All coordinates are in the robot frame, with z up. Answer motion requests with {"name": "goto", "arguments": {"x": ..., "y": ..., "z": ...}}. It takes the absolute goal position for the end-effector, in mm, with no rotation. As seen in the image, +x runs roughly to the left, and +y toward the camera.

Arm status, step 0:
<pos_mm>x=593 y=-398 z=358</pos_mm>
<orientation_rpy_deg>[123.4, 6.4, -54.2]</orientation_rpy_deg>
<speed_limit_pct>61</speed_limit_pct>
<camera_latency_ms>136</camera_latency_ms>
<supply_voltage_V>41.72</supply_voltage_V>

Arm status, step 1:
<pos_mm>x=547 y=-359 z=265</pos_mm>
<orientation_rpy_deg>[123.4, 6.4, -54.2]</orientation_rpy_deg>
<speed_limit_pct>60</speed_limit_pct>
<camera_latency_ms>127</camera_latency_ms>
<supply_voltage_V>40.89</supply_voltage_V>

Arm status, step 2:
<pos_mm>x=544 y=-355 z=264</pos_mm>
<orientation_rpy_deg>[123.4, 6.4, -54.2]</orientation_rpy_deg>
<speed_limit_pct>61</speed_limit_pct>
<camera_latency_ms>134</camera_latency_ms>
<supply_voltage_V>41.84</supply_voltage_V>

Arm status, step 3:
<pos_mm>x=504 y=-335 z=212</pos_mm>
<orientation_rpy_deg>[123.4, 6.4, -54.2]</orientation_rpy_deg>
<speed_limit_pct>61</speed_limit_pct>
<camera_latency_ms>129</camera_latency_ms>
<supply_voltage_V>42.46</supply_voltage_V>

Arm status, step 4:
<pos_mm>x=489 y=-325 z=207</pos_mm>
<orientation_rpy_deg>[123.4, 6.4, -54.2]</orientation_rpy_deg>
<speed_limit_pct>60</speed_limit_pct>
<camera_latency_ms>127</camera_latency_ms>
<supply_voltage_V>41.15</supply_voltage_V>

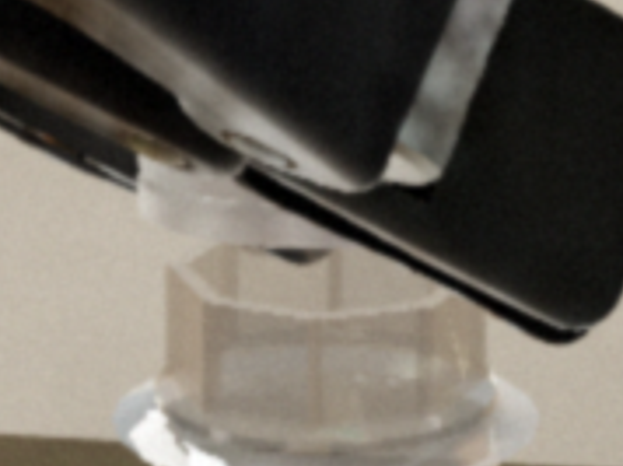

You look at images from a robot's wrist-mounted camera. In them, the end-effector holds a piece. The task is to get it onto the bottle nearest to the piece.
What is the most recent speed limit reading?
60%
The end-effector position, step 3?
x=504 y=-335 z=212
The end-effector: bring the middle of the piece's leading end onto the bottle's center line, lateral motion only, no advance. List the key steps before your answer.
Now at x=489 y=-325 z=207
Move by x=1 y=-5 z=0
x: 489 + 1 = 490
y: -325 - 5 = -330
z: 207 + 0 = 207
So: {"name": "goto", "arguments": {"x": 490, "y": -330, "z": 207}}
